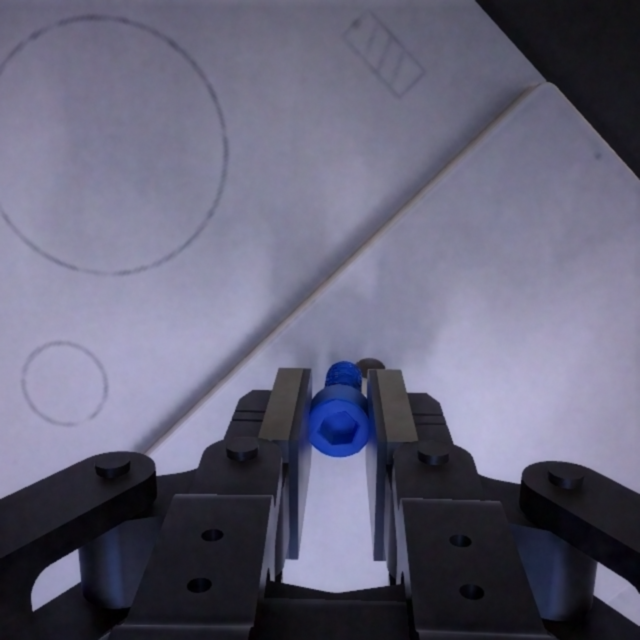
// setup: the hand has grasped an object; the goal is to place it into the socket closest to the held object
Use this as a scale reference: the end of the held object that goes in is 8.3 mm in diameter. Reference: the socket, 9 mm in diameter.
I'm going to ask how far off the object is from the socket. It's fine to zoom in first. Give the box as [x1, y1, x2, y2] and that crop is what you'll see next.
[290, 300, 460, 470]
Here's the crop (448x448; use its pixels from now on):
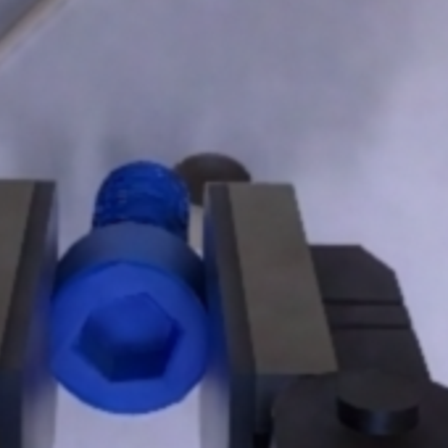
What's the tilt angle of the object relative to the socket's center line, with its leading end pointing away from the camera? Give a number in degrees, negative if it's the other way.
-6
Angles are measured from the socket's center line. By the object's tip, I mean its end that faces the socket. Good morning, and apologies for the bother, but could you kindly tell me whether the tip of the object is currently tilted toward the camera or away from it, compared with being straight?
Toward
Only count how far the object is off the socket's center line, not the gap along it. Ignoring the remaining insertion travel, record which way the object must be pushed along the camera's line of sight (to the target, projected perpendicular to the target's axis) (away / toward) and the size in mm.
Away, 0.8 mm
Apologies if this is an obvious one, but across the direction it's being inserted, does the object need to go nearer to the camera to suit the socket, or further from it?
further
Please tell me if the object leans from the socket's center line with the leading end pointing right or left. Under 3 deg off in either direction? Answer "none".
none
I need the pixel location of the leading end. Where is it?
(143, 203)
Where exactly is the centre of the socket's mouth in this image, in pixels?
(208, 202)
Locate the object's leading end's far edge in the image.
(140, 247)
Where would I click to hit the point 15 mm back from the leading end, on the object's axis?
(134, 270)
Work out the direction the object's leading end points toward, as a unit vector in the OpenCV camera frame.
[0.08, -0.29, 0.95]
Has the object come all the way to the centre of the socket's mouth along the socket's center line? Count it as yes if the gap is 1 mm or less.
no
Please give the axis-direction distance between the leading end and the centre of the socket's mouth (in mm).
4.6
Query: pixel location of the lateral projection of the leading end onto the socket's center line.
(208, 216)
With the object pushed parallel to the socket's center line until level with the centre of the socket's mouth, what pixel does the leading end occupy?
(144, 189)
